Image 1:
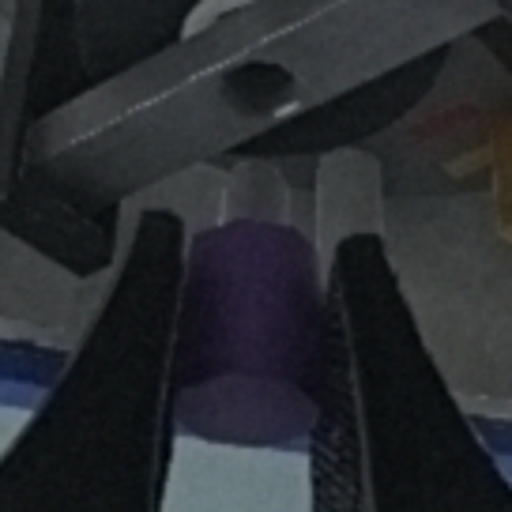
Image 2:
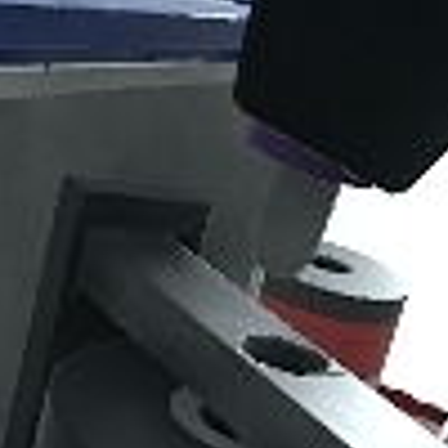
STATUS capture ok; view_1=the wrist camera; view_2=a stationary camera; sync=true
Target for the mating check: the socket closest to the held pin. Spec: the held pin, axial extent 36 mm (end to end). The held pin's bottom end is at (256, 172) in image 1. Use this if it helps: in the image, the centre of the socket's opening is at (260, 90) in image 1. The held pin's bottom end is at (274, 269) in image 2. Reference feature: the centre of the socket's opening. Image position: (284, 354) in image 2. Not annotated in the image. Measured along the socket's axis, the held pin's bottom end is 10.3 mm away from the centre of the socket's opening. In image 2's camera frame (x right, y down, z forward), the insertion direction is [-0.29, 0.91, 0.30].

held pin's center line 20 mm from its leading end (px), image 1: (250, 299)
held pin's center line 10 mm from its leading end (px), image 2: (301, 193)
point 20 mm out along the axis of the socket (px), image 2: (330, 204)
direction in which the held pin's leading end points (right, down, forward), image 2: [-0.34, 0.89, 0.30]
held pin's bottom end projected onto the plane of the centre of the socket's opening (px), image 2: (252, 344)
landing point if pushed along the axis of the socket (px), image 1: (258, 111)
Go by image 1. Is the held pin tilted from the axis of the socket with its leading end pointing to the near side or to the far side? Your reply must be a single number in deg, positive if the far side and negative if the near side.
3
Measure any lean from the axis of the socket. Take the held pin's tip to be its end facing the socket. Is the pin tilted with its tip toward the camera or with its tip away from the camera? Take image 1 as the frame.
It's tilted 3° with its tip away from the camera.
